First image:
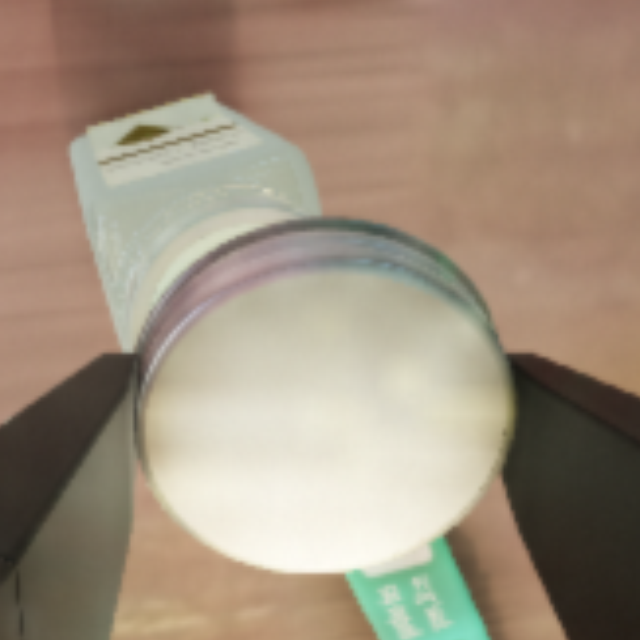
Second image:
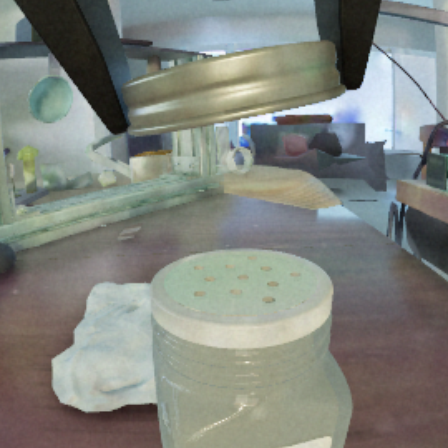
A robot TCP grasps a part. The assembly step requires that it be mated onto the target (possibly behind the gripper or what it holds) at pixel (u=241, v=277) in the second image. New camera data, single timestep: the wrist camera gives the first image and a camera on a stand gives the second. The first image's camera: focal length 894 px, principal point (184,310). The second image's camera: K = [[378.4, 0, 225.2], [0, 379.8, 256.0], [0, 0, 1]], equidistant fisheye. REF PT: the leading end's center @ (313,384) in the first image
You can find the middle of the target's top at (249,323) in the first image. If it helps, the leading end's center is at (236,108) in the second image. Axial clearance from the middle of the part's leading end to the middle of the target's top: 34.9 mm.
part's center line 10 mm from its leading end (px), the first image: (322,432)
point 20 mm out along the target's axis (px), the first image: (282,373)
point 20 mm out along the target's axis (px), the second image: (240,183)
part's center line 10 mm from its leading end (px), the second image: (226,60)
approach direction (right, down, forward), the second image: [0.03, 0.94, 0.35]
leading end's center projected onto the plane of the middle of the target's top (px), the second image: (240,268)
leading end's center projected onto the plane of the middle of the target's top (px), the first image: (248,294)
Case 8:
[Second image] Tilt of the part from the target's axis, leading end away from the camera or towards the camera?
away
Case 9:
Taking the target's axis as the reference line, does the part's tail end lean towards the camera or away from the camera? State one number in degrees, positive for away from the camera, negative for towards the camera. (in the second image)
-8
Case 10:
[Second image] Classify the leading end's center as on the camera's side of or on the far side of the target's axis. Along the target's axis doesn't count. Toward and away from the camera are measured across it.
far side
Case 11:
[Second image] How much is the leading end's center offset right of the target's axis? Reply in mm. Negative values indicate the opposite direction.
-0.3
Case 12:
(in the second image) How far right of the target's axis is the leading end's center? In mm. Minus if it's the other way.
-0.3
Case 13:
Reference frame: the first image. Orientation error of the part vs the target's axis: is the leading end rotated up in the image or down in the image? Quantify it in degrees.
8° up
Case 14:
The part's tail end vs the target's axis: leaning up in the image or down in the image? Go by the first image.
down
